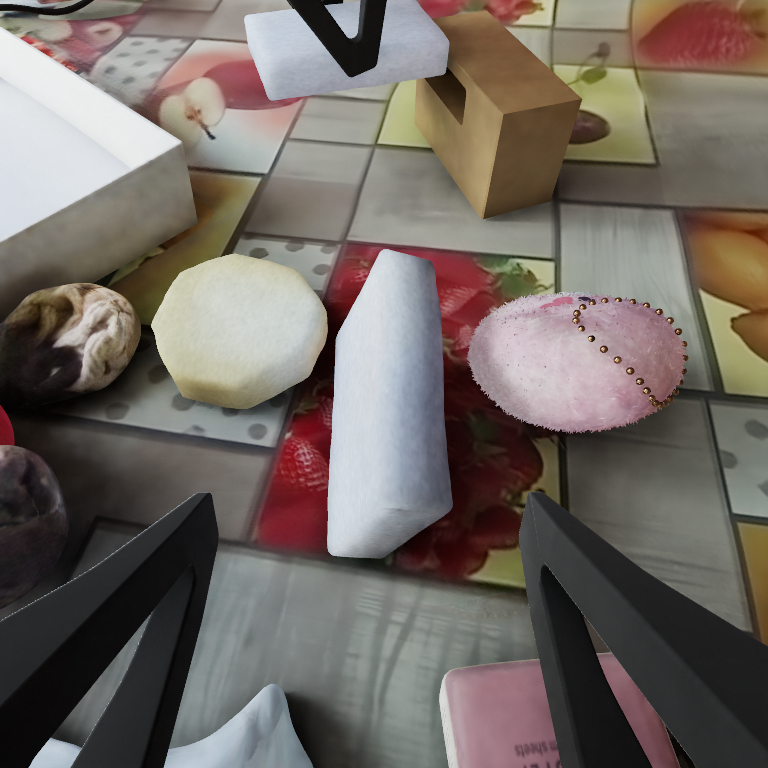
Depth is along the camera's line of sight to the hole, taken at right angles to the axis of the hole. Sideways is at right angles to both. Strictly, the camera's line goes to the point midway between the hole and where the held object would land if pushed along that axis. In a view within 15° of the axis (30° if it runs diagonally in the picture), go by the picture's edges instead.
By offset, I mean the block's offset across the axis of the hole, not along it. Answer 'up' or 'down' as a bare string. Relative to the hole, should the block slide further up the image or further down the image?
down

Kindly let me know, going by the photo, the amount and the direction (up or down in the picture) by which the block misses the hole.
Up, 22.3 mm

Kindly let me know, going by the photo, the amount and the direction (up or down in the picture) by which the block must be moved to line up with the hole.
Down, 22.3 mm

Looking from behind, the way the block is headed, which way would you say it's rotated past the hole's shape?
Clockwise.
